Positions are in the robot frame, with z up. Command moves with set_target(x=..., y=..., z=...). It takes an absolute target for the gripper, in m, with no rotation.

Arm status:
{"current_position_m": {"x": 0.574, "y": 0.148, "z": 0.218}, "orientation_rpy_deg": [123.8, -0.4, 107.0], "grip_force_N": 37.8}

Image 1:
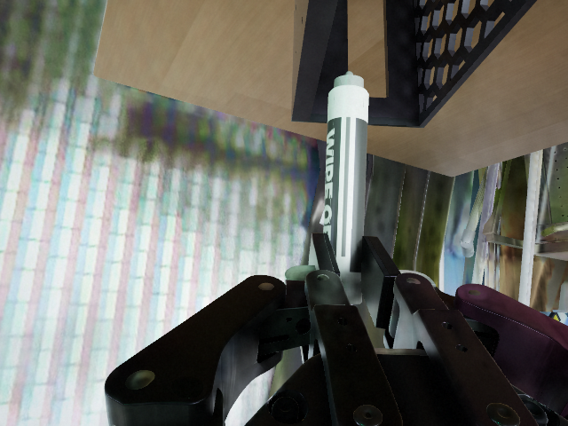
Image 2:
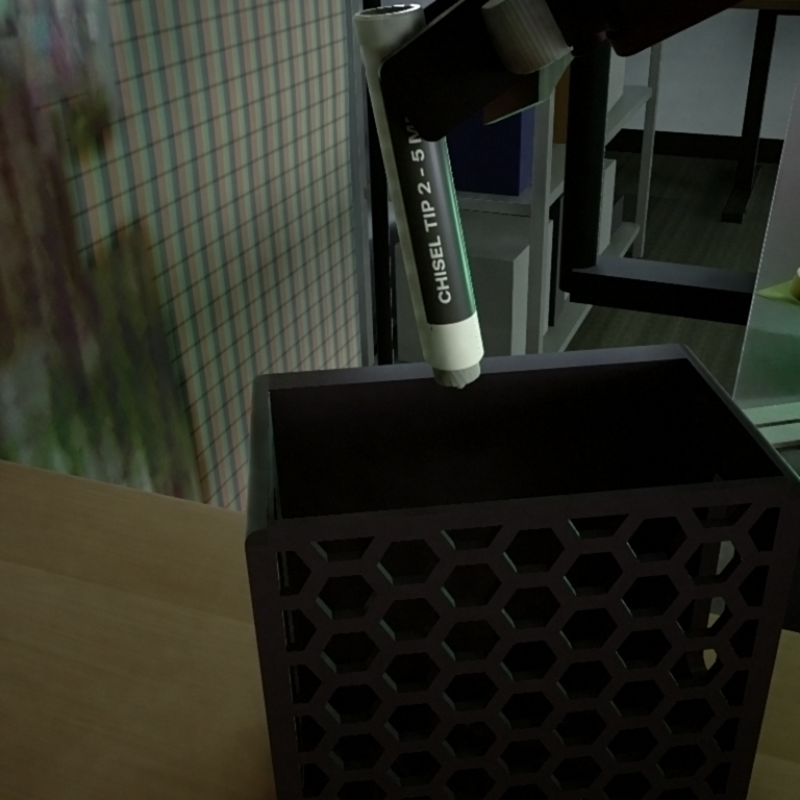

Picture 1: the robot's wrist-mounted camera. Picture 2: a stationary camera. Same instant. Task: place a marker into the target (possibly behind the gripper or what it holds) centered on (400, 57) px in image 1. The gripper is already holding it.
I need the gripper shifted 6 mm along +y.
set_target(x=0.574, y=0.154, z=0.218)
